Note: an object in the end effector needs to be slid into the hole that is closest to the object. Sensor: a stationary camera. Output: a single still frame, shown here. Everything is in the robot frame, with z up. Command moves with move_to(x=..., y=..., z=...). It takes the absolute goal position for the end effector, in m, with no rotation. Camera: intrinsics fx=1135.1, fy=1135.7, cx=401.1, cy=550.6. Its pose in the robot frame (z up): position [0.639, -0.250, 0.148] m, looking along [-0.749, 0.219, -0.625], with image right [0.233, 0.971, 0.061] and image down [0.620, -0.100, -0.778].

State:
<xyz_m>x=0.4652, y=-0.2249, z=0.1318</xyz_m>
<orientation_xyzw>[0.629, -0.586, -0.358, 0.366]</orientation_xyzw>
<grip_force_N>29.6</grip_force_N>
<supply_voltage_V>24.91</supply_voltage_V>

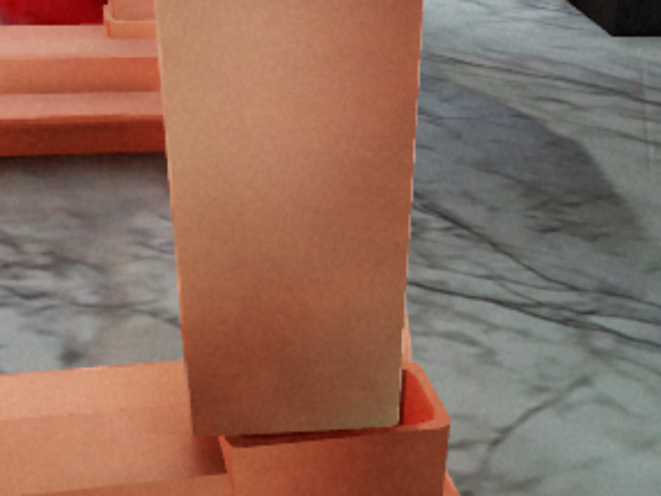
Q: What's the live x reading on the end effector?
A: 0.4652
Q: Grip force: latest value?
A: 29.6 N
